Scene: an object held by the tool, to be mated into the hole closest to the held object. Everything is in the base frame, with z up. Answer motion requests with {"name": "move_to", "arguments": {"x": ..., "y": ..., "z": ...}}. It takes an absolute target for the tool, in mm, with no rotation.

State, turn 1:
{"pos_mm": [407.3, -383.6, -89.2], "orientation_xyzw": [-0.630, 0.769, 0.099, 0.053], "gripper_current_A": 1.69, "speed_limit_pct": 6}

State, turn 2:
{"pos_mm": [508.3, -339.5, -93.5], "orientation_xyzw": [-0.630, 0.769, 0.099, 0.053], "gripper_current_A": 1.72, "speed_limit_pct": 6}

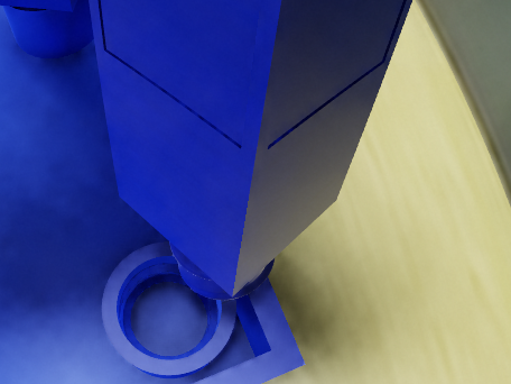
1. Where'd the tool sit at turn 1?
[407.3, -383.6, -89.2]
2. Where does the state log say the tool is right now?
[508.3, -339.5, -93.5]
